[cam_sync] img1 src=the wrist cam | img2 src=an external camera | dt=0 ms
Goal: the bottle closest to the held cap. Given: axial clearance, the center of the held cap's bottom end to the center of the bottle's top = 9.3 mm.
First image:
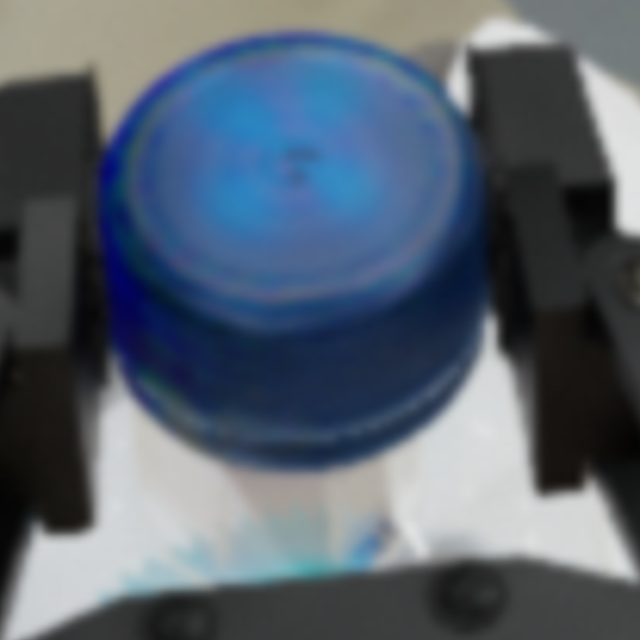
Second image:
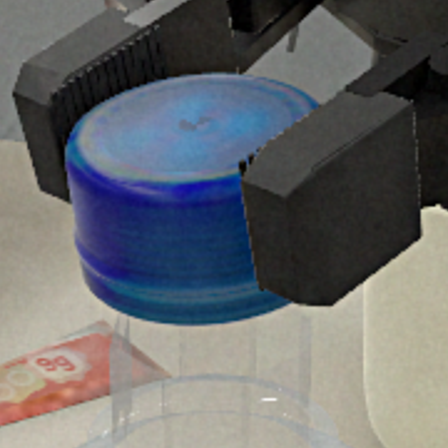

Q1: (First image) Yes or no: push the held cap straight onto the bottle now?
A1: No. Tilt the held cap's upper end 7.2 degrees towards the camera, pivoting on its bottom. Shift the held cap 0.20 cm left and 0.18 cm away from the camera. Then push it straight on.
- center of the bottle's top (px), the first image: (276, 351)
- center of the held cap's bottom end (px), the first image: (298, 307)
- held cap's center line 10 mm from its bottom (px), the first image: (294, 224)
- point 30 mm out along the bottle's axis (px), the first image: (266, 139)
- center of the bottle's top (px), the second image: (211, 334)
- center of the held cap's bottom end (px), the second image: (210, 255)
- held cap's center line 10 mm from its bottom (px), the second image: (202, 181)
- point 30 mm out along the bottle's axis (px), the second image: (209, 98)
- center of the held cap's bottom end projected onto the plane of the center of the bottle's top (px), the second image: (210, 323)
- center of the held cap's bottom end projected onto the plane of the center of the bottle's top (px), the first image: (300, 368)

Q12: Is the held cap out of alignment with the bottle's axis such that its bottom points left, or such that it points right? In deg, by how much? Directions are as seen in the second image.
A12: 5.0 degrees right
